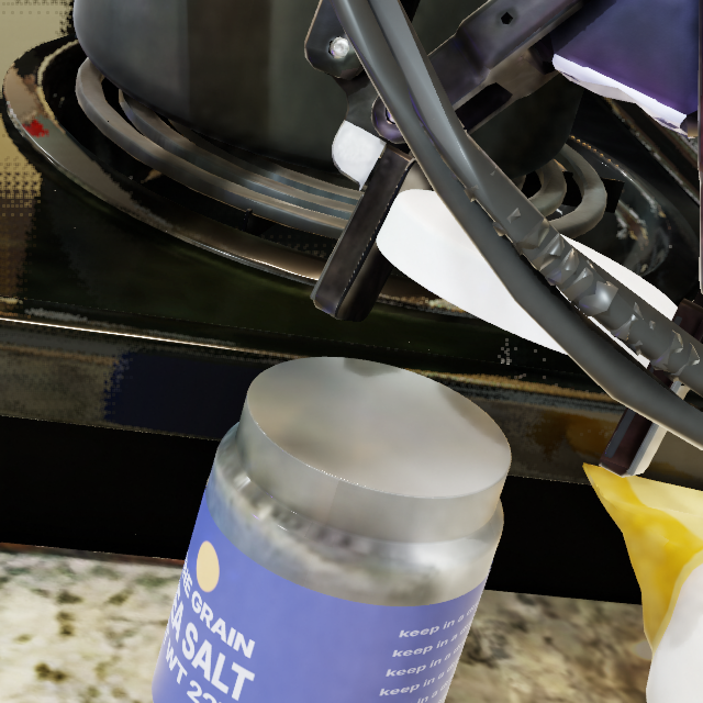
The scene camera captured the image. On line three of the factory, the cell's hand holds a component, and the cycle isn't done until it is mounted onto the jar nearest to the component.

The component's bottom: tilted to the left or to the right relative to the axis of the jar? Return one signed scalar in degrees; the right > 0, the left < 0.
-7
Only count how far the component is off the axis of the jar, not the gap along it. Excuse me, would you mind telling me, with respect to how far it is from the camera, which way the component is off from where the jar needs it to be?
Too far from the camera
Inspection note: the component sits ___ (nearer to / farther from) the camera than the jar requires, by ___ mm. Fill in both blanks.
Farther from, 11.1 mm
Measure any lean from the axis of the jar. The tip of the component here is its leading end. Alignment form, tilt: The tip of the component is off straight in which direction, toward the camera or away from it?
The tip is off straight by 10° toward the camera.
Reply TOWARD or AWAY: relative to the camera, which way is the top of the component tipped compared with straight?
AWAY
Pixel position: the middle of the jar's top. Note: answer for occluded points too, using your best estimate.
[380, 421]
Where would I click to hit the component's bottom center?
[519, 300]
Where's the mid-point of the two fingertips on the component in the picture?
[464, 412]
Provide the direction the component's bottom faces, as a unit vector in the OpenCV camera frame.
[-0.38, 0.89, 0.26]
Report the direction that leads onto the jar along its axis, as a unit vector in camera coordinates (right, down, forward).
[-0.24, 0.88, 0.42]
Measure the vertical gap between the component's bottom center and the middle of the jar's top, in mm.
30.9 mm
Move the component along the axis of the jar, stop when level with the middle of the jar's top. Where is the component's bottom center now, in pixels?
[478, 427]
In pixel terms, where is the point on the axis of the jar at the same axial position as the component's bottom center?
[417, 291]
